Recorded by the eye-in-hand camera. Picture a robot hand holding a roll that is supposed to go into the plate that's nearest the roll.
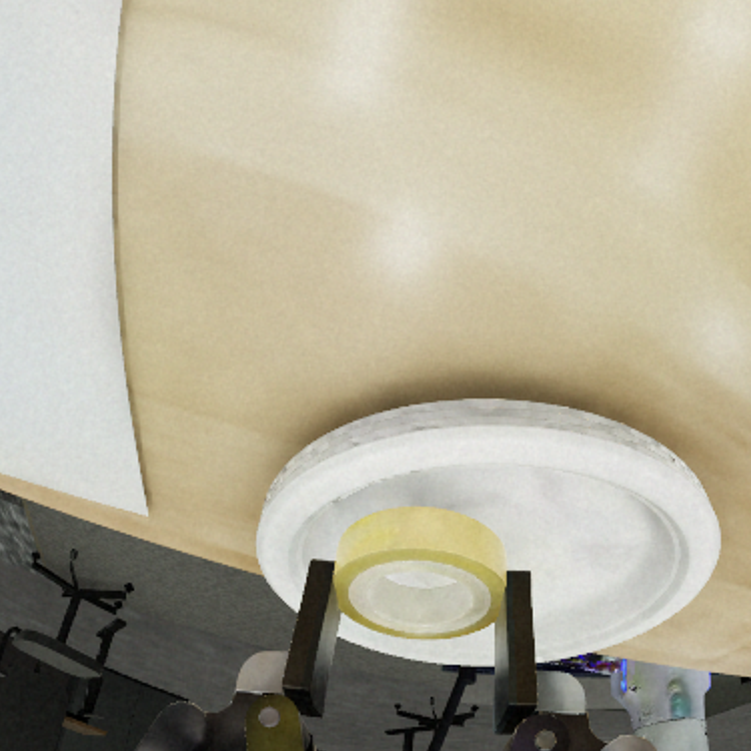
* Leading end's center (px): [421, 560]
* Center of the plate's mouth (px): [490, 592]
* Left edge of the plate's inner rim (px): [297, 582]
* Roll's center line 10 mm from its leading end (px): [419, 592]
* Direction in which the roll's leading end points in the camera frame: [0.07, -0.73, 0.68]
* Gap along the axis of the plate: 8.1 mm
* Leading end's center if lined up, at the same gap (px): [490, 614]
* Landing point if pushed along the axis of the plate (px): [423, 535]
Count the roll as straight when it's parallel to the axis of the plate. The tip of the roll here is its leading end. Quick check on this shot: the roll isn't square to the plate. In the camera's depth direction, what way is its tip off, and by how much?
Away from the camera, 5°
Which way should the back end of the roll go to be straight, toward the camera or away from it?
Away from the camera, by 5°.
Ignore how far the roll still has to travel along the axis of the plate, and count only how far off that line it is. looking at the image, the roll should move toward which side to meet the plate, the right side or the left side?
the right side
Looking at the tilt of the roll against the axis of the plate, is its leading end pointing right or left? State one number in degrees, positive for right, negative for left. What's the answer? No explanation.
-1
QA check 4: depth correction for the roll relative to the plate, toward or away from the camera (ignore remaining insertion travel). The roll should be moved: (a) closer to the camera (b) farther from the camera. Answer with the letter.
b
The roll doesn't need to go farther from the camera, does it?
Yes, it does.
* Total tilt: 5°
